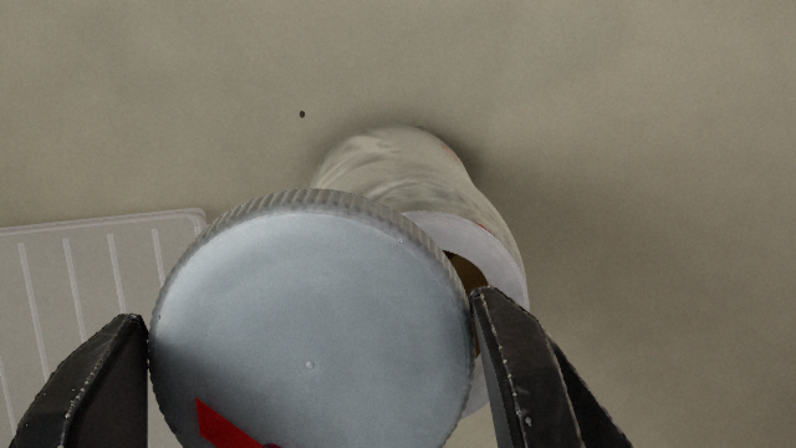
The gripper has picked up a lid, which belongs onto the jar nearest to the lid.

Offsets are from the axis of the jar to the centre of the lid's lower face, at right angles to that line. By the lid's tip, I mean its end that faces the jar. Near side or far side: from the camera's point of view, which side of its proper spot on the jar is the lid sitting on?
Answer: Near side
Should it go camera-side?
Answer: No.
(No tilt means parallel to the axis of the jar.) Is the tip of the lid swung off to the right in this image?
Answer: Yes.
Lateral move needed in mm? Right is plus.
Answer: 19 mm
